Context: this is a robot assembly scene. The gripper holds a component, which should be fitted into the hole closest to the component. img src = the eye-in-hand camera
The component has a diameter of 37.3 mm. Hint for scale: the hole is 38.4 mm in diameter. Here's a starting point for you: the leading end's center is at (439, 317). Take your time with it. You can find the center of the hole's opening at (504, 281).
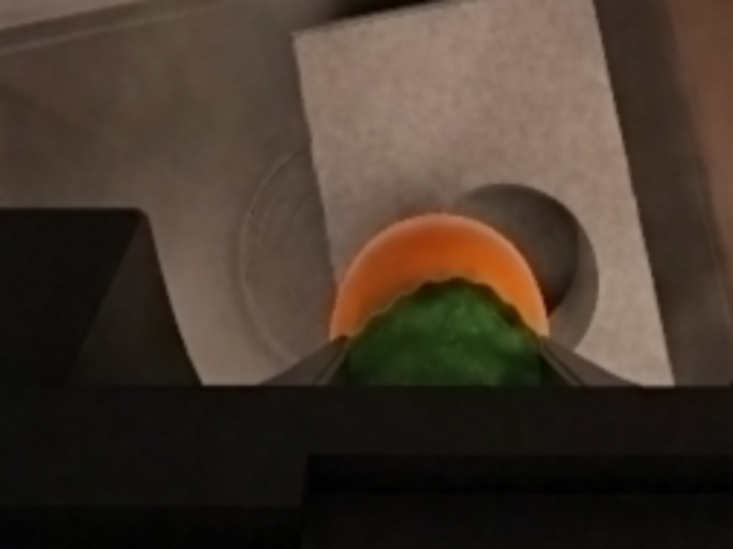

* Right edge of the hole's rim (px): (598, 266)
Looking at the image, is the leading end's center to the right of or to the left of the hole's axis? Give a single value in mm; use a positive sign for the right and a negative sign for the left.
-13.3
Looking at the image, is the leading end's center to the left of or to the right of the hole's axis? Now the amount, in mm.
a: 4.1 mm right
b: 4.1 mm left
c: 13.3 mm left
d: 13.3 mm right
c
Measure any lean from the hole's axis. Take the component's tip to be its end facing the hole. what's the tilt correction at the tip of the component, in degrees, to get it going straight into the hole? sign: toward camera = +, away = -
+3.2°
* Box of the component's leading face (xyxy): [338, 213, 540, 428]
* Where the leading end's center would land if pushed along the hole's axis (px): (438, 284)
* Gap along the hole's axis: 19.7 mm
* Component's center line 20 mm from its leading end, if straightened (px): (440, 360)
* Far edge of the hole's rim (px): (519, 380)
